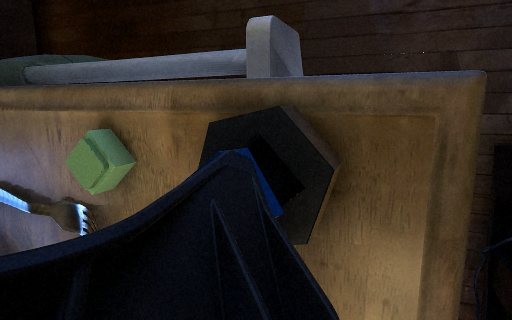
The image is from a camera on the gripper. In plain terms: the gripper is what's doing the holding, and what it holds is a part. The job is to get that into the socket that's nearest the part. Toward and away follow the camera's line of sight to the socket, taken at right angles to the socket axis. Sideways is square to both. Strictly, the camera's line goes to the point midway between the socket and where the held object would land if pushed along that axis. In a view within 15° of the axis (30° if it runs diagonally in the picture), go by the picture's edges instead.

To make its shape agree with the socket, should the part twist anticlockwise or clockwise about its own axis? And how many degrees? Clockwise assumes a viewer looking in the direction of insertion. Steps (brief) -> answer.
Across its leading end, its midline runs from (224, 165) to (257, 228)
Matched to the socket, that would run from (222, 168) to (260, 226)
So it's rolled about 7° clockwise
=> Anticlockwise, 7°
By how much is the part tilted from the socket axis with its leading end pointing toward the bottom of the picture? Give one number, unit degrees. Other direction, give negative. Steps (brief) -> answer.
Leading end at (240, 196)
10 mm back along its center line: (226, 200)
If it were straight, that would be at (230, 202)
The difference has a component of 3.3 px toward the top of the picture
At about 2.37 px/mm, that's 3.3 / 2.37 = 1.4 mm
Its back end leans asin(1.4 / 10) = 8° that way, so its leading end points toward the bottom of the picture
=> +8
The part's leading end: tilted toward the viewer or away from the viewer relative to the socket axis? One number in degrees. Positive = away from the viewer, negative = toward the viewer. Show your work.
If it were straight, the part would be seen about 30° from end-on
It's seen about 39° from end-on
Its back end leans 39 - 30 = 9° away from the viewer, so its leading end points toward the viewer
=> -9
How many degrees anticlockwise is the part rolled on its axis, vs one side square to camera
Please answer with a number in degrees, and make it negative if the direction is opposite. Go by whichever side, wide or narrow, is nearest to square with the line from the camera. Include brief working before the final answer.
Across its leading end, its midline runs from (224, 165) to (257, 228)
Square to the camera, that would run from (230, 162) to (251, 230)
So it's rolled about 13° anticlockwise
=> +13
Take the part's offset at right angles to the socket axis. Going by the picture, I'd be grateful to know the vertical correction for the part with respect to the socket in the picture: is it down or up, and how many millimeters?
Up, 2.5 mm
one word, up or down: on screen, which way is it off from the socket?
down
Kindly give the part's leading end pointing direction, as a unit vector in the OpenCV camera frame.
[0.56, -0.10, 0.82]
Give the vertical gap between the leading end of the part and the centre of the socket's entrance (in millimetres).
21.2 mm
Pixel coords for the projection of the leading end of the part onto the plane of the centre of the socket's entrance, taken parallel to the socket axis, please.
(258, 185)
